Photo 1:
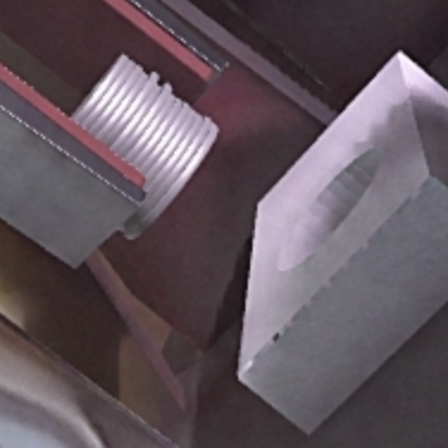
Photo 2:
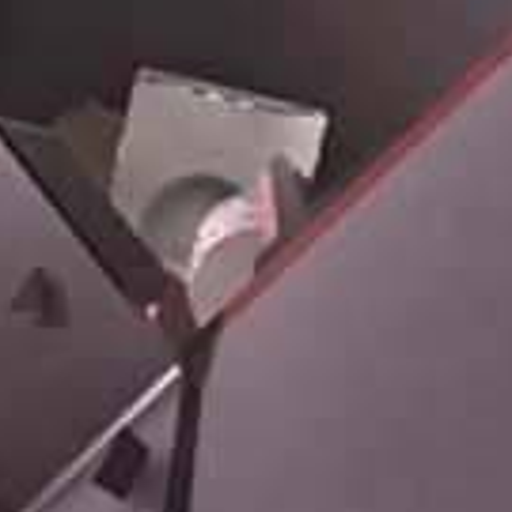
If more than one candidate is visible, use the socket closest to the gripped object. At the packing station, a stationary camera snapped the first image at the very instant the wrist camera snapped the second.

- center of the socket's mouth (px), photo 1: (329,208)
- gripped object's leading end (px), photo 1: (174,183)
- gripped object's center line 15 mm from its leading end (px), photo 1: (107,130)
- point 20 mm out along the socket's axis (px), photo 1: (243,137)
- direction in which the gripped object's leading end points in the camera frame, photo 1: [0.79, 0.61, 0.09]
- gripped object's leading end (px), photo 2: (255,252)
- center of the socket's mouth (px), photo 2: (198,230)
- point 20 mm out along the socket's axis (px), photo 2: (190,259)
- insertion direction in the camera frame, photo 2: [-0.02, -0.14, 0.99]
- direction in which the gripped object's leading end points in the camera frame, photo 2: [-0.04, -0.14, 0.99]
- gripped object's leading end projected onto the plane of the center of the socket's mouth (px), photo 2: (256,217)
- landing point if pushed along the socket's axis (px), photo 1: (281,271)
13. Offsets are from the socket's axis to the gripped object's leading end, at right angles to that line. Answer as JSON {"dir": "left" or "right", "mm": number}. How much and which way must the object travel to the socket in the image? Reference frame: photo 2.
{"dir": "left", "mm": 13.2}
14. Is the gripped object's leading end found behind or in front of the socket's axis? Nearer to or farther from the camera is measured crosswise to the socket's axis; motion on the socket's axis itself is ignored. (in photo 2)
in front
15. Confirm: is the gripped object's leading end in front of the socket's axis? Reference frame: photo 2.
yes
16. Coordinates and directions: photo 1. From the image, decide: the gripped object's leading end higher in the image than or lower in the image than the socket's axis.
lower
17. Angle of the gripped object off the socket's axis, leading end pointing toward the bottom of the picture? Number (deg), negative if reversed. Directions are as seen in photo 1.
-1
